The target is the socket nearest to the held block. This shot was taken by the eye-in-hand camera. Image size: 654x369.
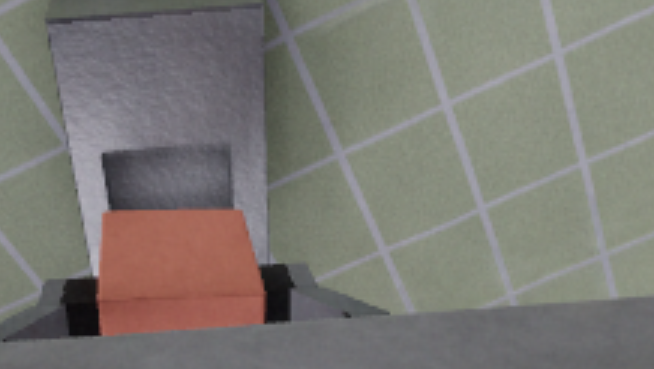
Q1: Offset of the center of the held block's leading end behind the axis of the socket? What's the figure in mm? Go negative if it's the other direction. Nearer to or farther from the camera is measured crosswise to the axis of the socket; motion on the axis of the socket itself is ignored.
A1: -2.0
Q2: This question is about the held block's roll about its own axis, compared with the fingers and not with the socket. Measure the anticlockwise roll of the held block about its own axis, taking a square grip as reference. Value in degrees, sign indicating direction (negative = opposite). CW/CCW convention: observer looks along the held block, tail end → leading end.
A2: -2
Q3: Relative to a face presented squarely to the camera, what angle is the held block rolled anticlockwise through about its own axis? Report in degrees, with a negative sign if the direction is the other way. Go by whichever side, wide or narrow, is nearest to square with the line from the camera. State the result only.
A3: -1
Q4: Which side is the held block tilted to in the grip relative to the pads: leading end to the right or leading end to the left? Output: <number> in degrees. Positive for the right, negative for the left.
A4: 0
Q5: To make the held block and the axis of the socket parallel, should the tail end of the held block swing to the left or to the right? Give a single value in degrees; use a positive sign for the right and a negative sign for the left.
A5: 1
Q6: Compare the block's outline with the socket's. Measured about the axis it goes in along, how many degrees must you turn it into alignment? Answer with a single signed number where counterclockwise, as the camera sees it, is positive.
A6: +4 degrees
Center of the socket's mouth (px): [171, 202]
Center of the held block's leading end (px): [175, 267]
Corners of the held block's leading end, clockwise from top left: [101, 211], [243, 206], [240, 318], [111, 324]
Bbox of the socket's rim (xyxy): [99, 140, 236, 260]
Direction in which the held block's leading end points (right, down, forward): [-0.10, -0.53, 0.84]
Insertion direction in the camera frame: [-0.11, -0.54, 0.84]
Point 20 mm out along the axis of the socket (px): [174, 240]
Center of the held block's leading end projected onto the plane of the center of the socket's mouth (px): [170, 197]
